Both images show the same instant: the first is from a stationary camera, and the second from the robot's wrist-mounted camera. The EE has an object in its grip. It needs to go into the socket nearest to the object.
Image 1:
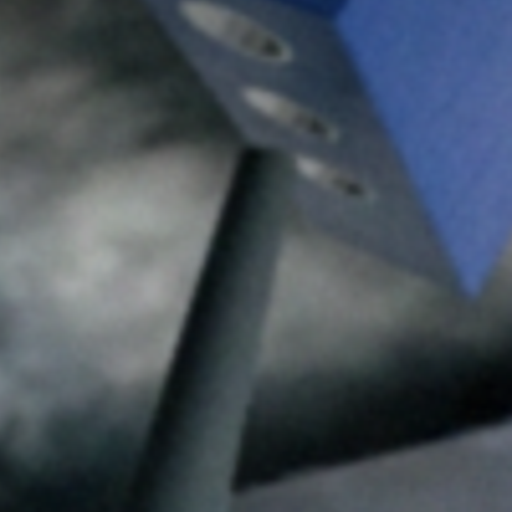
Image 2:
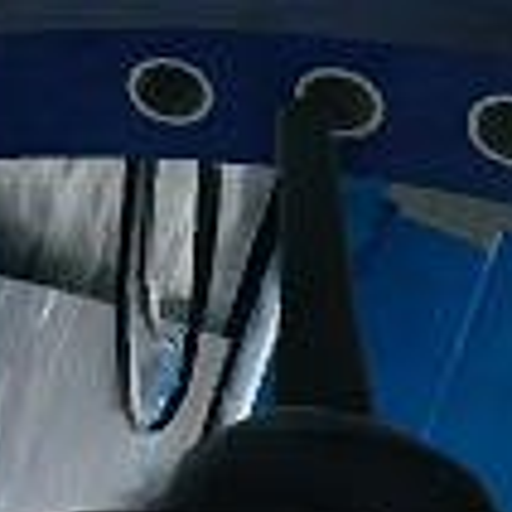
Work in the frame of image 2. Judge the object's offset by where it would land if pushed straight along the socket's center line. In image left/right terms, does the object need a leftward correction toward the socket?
No
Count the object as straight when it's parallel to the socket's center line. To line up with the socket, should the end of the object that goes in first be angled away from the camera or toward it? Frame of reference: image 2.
away
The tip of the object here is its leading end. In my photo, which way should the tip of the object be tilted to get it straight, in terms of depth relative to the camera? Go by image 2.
Away from the camera
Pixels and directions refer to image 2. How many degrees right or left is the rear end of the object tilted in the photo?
18° right.
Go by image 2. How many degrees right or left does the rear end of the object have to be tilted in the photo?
18° left.
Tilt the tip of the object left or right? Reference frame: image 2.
Right
